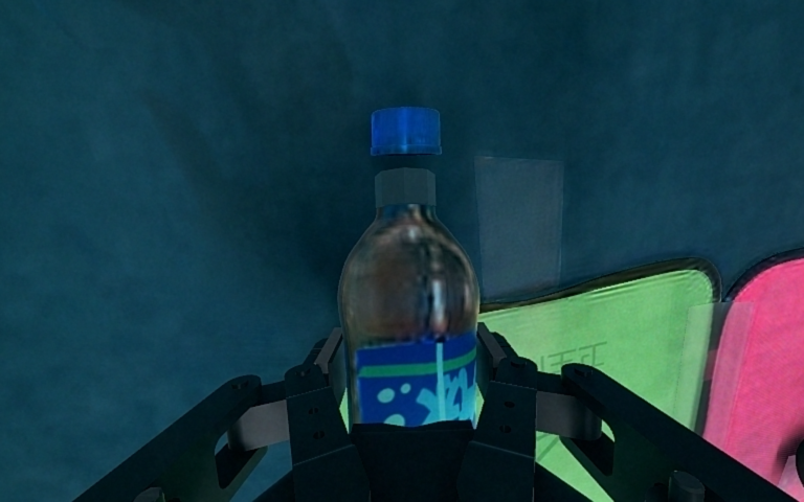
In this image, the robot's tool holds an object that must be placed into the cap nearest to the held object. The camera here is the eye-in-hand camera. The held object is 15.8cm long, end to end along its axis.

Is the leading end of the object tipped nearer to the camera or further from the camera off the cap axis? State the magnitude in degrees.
Further, 15°
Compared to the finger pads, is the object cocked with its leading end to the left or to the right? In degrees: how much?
Right, 1°
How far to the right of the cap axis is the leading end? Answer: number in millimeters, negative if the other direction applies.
-0.7
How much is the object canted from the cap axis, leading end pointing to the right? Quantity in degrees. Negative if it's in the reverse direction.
-1
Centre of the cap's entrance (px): (406, 154)
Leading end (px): (404, 175)
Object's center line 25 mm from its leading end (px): (406, 233)
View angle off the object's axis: 76°
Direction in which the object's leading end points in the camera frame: [-0.03, -1.00, 0.00]
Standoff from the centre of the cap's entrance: 8.9 mm
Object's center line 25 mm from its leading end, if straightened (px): (405, 232)
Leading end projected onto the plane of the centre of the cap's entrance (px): (404, 153)
